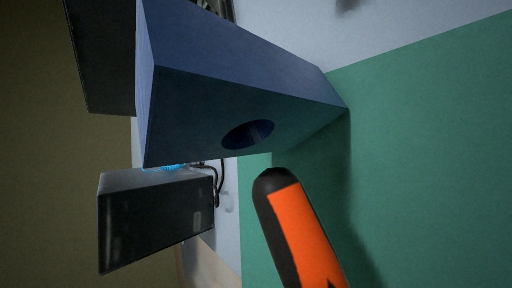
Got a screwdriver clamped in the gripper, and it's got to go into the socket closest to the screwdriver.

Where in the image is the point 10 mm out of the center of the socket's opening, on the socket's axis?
(254, 149)

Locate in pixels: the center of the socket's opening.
(248, 136)

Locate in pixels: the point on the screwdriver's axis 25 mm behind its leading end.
(285, 210)

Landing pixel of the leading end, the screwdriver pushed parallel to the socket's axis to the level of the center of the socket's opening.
(252, 134)

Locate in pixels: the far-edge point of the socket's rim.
(252, 145)

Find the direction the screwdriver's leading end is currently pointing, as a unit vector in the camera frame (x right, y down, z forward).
[-0.37, -0.88, 0.30]

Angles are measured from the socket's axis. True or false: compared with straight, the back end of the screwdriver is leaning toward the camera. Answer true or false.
false

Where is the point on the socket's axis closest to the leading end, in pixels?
(262, 169)

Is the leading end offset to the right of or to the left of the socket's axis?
right

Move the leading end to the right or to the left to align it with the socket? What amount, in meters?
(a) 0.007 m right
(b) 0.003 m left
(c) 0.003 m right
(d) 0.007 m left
b

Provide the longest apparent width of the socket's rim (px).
57

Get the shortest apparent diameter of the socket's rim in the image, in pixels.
24

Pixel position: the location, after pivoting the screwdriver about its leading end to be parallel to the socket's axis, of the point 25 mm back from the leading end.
(284, 211)
